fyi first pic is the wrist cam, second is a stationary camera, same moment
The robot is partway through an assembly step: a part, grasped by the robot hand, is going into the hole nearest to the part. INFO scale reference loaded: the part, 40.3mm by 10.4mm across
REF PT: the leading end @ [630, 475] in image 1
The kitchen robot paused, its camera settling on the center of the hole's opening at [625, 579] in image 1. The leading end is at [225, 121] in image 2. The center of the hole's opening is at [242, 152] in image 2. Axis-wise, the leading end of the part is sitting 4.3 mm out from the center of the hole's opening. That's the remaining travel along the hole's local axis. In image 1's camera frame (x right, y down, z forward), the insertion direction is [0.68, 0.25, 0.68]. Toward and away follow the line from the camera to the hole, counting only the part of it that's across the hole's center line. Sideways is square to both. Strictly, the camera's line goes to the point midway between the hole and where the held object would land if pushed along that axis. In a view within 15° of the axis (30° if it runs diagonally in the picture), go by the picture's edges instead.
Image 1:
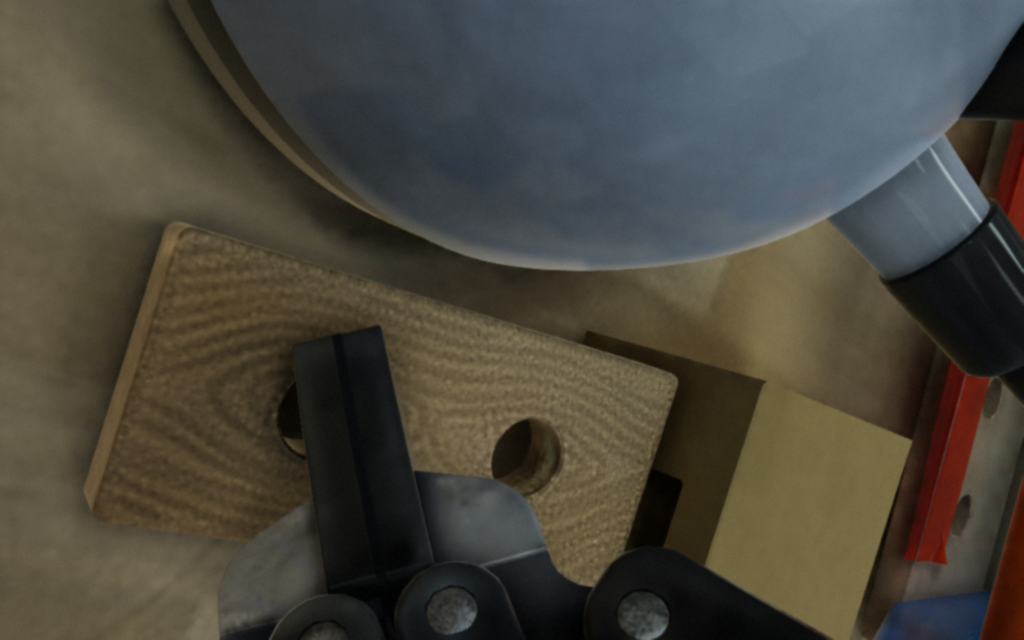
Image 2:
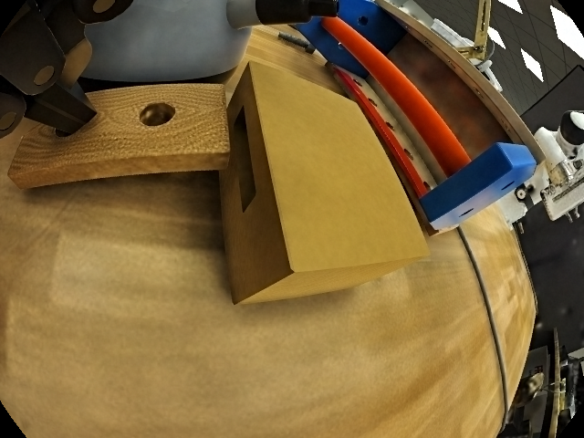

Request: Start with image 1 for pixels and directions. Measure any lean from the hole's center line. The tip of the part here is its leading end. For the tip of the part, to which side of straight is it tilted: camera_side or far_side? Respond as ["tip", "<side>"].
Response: ["tip", "camera_side"]

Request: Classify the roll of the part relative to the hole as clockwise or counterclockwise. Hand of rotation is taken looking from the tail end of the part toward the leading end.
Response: Clockwise

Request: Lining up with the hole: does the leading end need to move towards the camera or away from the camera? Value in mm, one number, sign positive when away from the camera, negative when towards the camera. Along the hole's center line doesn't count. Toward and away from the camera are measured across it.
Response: 1.2

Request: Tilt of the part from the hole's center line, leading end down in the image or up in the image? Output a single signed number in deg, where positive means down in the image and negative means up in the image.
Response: 0

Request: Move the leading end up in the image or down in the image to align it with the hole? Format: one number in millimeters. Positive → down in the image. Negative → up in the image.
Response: 18.5
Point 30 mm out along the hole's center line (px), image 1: [512, 567]
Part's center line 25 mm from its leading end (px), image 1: [519, 451]
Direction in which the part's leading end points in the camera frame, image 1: [0.81, 0.25, 0.53]
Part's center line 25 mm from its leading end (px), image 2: [161, 123]
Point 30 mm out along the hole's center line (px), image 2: [152, 140]
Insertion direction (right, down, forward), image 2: [0.85, 0.05, 0.53]
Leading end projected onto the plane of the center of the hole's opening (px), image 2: [236, 123]
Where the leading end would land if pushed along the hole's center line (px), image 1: [644, 478]

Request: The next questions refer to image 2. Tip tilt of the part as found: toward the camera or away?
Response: As found, the tip is tilted 6° toward the camera.

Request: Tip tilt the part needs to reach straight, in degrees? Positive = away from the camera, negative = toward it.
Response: +6°
